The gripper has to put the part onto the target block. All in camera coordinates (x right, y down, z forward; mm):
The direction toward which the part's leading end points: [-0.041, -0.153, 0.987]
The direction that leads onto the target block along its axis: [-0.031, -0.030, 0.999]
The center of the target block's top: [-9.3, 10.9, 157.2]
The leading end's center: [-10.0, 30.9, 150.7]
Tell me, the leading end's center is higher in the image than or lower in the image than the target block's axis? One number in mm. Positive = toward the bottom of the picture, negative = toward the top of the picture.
19.8

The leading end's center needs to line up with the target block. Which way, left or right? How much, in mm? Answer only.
right, 0.9 mm

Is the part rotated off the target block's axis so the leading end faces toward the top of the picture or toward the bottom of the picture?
up

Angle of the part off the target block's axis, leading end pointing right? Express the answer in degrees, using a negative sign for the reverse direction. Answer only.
-1
